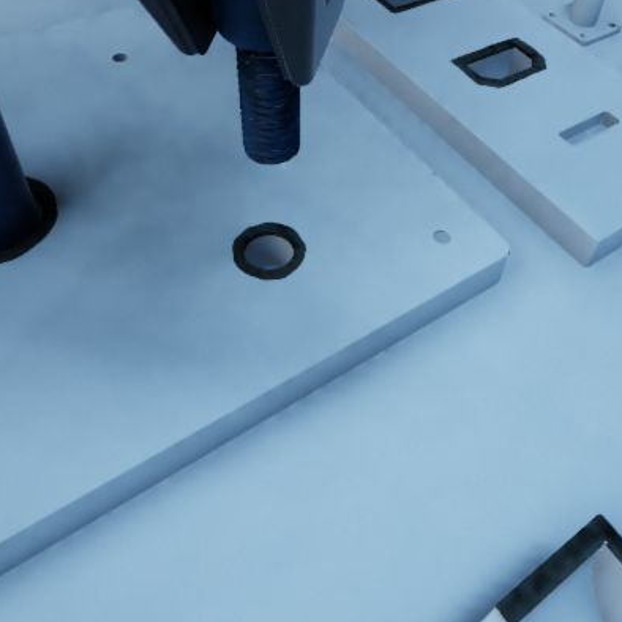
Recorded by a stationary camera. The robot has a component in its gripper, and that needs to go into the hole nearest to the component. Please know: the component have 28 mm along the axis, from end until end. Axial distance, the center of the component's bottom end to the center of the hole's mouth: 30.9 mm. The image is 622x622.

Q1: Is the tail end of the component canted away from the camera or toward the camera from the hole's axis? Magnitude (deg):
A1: toward, 0.6 degrees

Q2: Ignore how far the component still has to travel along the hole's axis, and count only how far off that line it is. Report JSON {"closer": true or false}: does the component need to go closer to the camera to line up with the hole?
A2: {"closer": false}

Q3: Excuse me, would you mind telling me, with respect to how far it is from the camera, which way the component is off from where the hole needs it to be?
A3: Too near the camera

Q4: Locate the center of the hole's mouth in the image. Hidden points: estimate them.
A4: (269, 250)

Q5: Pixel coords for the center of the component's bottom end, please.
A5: (271, 145)

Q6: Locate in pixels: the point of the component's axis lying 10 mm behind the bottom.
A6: (269, 89)

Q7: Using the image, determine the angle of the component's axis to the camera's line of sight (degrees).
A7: 47.7 degrees

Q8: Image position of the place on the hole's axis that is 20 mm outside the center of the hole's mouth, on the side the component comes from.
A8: (266, 169)

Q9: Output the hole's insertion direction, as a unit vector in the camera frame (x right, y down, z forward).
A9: [-0.11, 0.69, 0.72]

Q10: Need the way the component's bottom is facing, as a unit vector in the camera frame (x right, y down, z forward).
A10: [-0.10, 0.68, 0.73]

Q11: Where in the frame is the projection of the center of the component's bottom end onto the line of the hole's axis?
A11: (264, 116)

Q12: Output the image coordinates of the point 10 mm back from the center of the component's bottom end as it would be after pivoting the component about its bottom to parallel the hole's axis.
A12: (270, 89)
